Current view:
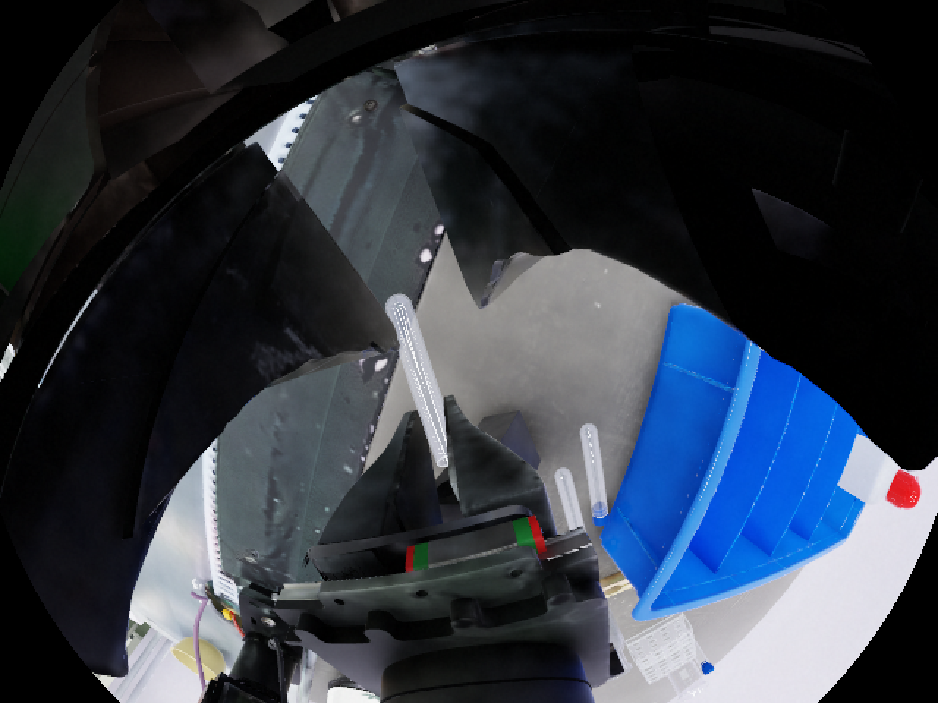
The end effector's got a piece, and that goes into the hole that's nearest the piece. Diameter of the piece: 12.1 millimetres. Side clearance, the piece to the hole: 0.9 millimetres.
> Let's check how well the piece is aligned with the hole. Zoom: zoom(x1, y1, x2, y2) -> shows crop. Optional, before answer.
zoom(380, 360, 560, 540)
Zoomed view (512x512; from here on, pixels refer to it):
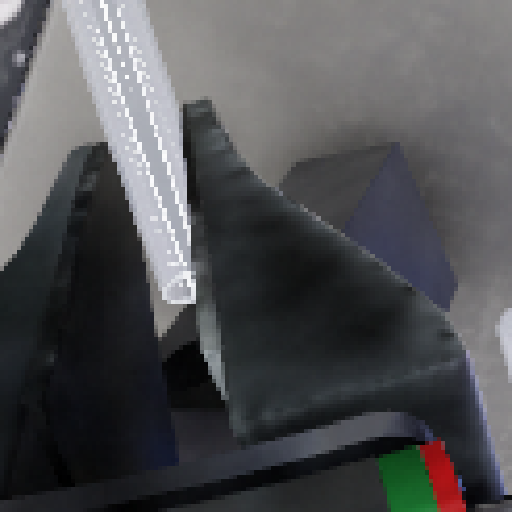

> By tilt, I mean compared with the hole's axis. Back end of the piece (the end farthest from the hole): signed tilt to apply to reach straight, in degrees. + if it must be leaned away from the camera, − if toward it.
-3°

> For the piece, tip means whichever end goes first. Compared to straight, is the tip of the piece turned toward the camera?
Yes

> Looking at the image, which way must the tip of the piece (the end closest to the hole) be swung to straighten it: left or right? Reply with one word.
right

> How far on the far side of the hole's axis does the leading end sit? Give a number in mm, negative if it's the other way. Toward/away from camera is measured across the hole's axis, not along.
+2

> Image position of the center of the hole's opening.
(194, 362)

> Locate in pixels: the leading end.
(199, 284)

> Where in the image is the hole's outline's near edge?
(204, 381)

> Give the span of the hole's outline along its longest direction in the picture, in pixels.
87

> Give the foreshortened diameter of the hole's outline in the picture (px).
42

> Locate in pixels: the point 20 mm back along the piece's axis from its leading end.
(158, 169)

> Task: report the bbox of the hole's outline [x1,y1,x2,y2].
[155, 335, 234, 390]

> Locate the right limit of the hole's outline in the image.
(233, 342)

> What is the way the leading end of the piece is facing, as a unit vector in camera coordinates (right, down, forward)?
[0.29, 0.95, 0.09]

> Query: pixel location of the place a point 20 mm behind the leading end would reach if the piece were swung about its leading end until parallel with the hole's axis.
(142, 178)

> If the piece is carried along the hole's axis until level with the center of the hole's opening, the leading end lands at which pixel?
(228, 338)

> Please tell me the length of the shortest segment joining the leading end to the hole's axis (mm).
7
